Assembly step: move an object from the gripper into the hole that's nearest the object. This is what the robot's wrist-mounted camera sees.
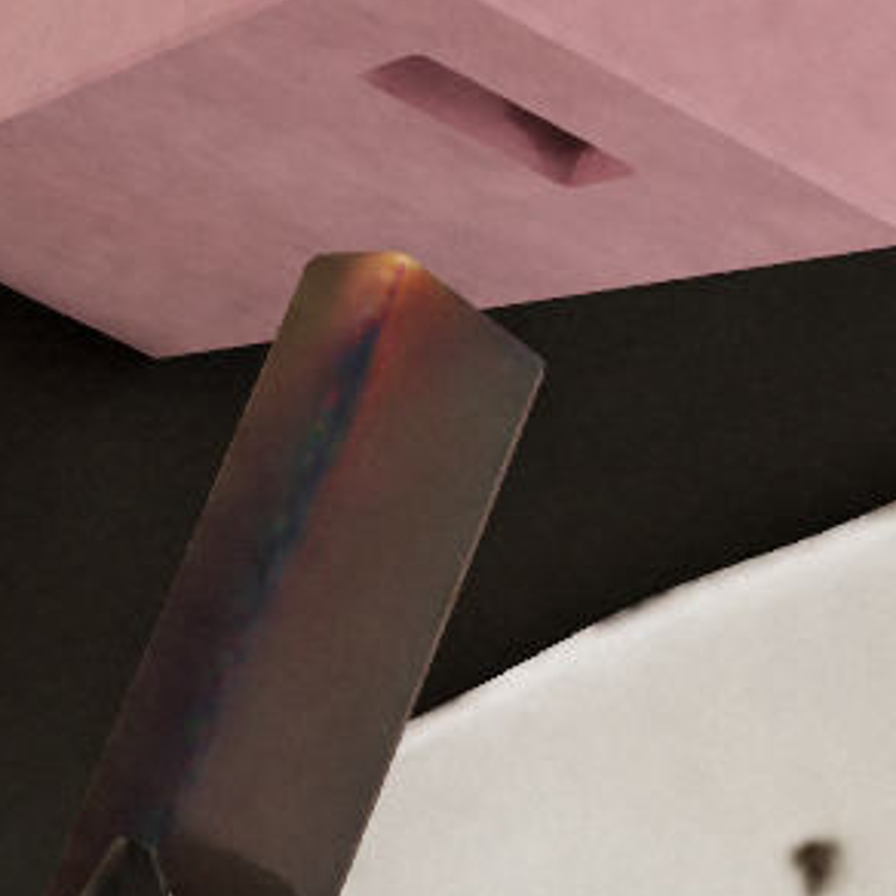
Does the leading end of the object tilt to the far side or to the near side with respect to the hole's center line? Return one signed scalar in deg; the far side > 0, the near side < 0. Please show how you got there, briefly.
If it were straight, the object would be seen about 77° from end-on
It's seen about 70° from end-on
Its tail end leans 77 - 70 = 7° to the near side, so its leading end points to the far side
Final answer: 7
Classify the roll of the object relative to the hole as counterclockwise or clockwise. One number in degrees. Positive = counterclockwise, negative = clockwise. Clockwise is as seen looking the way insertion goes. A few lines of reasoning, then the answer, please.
Across its leading end, its midline runs from (352, 244) to (507, 360)
Matched to the hole, that would run from (331, 248) to (529, 358)
So it's rolled about 18° clockwise
Final answer: -18
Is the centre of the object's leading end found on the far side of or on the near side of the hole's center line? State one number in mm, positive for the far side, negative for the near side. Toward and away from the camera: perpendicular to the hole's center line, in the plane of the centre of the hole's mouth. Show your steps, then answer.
Leading end at (431, 303), hole at (496, 123)
Gap along the axis ≈ 7.5 mm
Pushed straight in, it lands at (496, 146)
Its miss has a component of 21.3 px to the far side
Scale that way ≈ 6.74 px/mm
Offset = 21.3 / 6.74 = 3.2 mm
Final answer: 3.2
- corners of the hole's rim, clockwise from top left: (352, 75), (419, 51), (644, 172), (568, 189)
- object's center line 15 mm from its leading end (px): (303, 622)
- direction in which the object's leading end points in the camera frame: [0.37, -0.90, 0.25]
